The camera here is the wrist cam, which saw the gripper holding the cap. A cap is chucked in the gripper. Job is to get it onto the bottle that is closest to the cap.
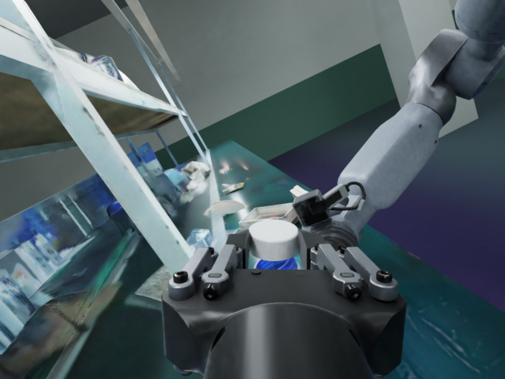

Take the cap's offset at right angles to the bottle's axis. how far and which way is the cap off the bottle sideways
5.3 mm right
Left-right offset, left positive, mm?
-5.3 mm
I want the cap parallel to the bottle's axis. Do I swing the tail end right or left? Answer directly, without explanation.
Left
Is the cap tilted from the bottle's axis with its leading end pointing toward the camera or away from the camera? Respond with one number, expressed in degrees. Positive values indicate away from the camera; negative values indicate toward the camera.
7
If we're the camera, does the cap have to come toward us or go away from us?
toward us
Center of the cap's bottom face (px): (273, 248)
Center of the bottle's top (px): (272, 261)
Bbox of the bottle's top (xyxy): [253, 249, 291, 274]
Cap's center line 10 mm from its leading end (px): (273, 235)
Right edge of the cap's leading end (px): (297, 245)
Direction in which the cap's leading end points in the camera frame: [0.02, 0.95, 0.32]
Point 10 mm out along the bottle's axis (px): (266, 250)
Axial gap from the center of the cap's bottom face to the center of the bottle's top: 8.1 mm
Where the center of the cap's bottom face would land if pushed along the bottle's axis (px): (277, 257)
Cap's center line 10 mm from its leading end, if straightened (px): (267, 236)
